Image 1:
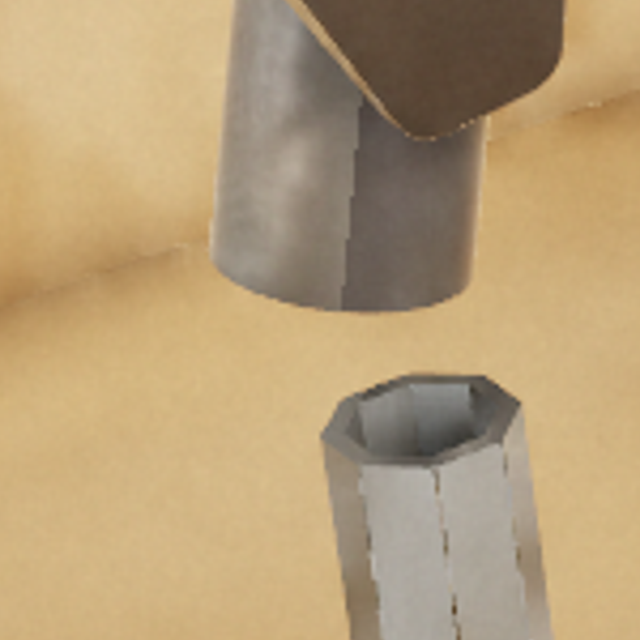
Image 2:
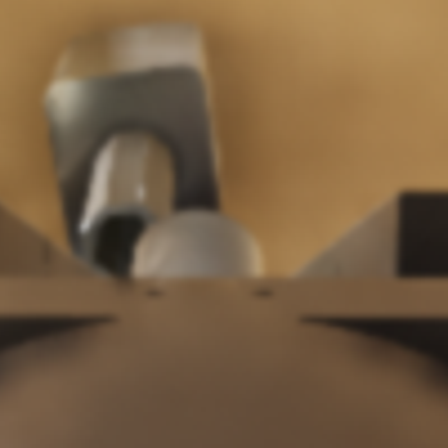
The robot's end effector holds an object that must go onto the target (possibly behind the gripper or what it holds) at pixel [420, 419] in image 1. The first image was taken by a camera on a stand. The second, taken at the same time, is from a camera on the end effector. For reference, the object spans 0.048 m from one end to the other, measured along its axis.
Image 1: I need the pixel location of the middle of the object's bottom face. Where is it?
(341, 261)
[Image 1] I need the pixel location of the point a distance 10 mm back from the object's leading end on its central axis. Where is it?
(355, 115)
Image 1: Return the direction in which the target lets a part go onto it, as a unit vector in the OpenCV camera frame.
[0.13, 0.86, 0.49]
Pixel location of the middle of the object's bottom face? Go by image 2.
(197, 263)
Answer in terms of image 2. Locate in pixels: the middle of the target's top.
(125, 245)
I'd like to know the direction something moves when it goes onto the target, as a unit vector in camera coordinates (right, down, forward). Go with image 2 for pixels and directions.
[-0.04, -0.36, 0.93]
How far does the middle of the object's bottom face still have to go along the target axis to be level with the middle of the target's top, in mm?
7.2 mm
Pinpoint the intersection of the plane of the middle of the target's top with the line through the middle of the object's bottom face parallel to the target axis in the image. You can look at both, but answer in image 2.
(197, 246)
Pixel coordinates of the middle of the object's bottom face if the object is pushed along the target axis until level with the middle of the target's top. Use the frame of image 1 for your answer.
(355, 359)
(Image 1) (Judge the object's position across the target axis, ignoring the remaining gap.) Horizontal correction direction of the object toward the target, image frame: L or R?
R
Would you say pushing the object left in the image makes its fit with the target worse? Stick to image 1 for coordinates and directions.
Yes
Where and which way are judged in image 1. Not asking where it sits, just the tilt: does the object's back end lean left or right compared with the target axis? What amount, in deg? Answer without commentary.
Right, 13°
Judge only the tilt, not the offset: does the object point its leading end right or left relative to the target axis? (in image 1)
Left
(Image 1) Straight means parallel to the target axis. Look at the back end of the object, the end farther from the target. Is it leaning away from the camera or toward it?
Away
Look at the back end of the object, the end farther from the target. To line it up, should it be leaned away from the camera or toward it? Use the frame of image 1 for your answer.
Toward it
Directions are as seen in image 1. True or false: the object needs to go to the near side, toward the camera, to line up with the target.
True
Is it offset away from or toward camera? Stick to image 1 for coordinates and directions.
Away
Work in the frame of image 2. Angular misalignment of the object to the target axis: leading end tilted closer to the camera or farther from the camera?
Closer
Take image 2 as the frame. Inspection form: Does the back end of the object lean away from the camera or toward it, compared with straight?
The back end leans 13° away from the camera.
